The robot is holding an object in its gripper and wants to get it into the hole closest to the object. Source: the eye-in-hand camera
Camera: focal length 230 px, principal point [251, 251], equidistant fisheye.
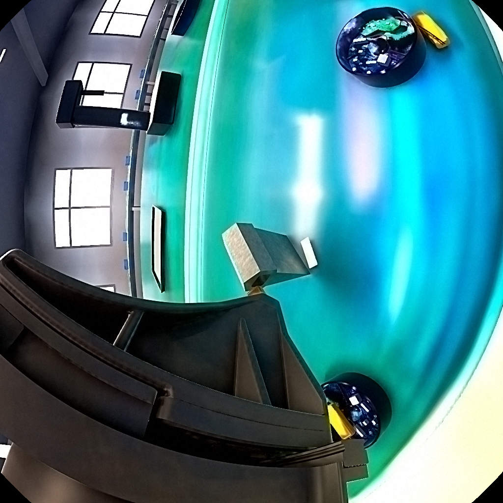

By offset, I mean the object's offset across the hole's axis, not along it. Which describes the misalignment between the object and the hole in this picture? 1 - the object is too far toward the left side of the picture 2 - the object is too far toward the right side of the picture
1
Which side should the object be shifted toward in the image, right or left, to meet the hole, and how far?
Right, 6.4 mm
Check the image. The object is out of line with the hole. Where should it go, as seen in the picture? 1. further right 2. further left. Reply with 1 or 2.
1
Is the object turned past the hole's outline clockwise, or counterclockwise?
clockwise
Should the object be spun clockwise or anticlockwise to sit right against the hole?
anticlockwise
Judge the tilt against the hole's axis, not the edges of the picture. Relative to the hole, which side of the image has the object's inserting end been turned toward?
Left
